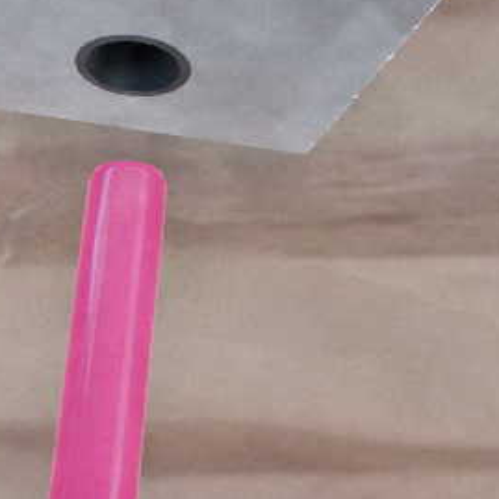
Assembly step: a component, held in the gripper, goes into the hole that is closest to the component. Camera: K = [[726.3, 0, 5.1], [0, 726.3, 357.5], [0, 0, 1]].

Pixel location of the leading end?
(128, 173)
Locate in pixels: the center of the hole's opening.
(132, 67)
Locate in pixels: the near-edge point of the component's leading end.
(131, 158)
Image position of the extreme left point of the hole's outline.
(84, 61)
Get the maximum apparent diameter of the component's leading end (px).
79
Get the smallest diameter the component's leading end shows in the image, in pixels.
29
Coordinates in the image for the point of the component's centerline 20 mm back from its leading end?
(110, 333)
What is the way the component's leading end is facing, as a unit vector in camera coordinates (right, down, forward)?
[0.12, -0.99, 0.10]
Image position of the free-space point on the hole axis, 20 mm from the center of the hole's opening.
(105, 219)
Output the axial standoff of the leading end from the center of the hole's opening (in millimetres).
14.1
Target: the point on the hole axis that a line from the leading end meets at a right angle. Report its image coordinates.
(113, 173)
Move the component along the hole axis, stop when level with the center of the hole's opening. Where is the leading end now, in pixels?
(147, 66)
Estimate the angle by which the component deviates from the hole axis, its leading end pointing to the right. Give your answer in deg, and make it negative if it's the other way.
-3
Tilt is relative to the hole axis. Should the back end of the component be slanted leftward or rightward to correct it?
It should be slanted leftward.
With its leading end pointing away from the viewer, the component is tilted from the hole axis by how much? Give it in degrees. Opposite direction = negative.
-1
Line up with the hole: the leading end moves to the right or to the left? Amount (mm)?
1.8 mm left
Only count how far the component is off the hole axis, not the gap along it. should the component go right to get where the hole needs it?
no
